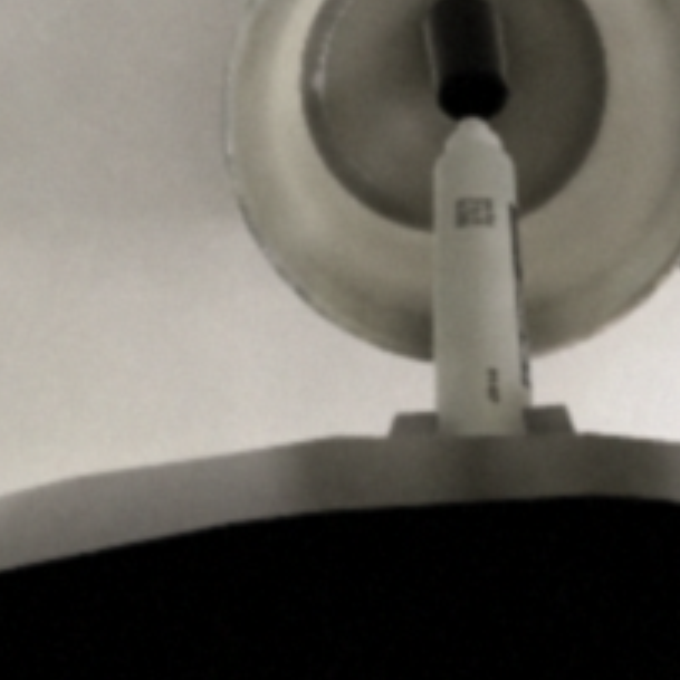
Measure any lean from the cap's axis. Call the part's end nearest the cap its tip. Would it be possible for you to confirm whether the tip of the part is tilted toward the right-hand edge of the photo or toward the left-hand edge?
It is tilted toward the right-hand edge.
